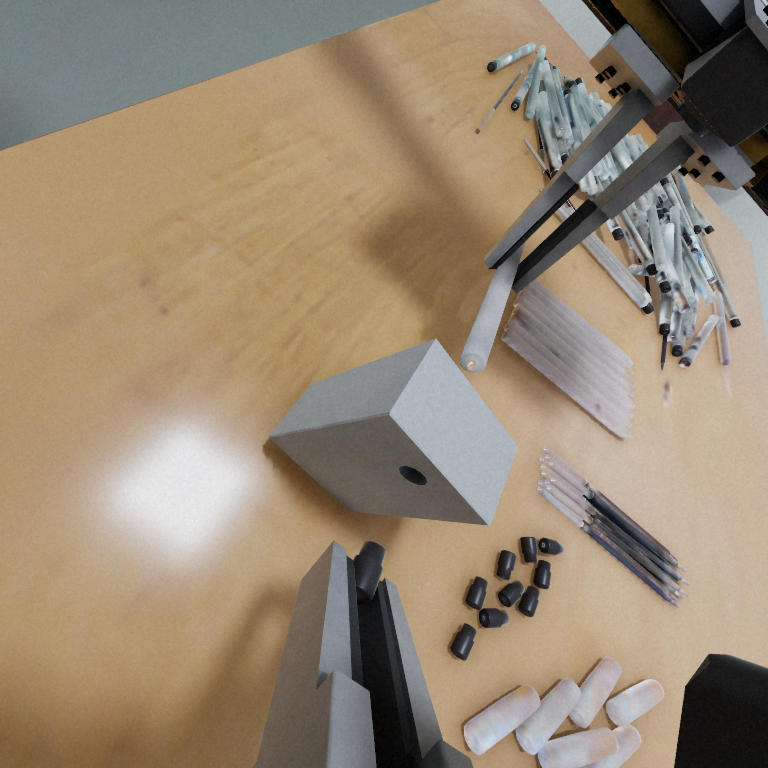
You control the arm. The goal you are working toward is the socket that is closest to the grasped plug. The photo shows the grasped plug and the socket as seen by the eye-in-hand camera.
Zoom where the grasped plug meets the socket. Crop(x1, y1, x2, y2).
crop(320, 420, 520, 620)
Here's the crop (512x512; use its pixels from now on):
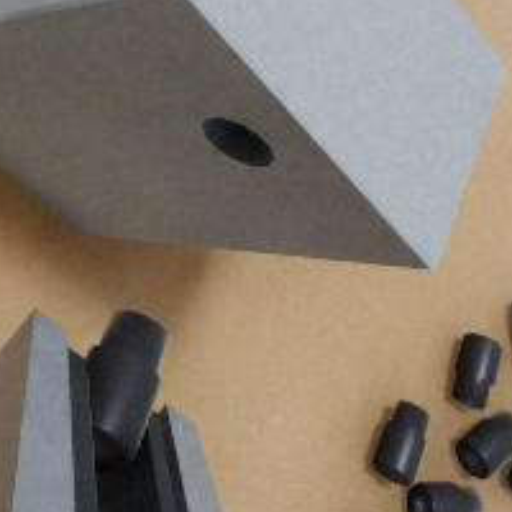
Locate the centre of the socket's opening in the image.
[237, 142]
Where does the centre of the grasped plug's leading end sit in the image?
[140, 329]
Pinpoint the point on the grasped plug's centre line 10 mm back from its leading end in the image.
[102, 421]
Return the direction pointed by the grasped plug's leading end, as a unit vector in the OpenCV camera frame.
[0.35, -0.59, 0.73]
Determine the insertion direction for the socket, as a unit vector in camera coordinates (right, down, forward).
[0.46, -0.68, 0.56]
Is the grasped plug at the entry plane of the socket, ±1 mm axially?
no
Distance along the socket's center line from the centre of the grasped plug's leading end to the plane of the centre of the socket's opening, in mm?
24.7 mm
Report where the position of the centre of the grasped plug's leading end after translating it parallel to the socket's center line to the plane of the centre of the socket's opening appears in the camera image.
[240, 136]
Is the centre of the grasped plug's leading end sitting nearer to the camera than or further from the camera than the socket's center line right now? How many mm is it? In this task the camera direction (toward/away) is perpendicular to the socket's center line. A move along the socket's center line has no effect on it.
1.8 mm nearer
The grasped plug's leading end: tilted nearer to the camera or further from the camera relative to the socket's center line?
further
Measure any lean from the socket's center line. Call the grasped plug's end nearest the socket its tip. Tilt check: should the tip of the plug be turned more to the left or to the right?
right
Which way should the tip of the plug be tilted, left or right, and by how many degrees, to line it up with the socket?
Right, 5 degrees
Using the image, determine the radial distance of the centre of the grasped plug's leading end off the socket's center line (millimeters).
1.8
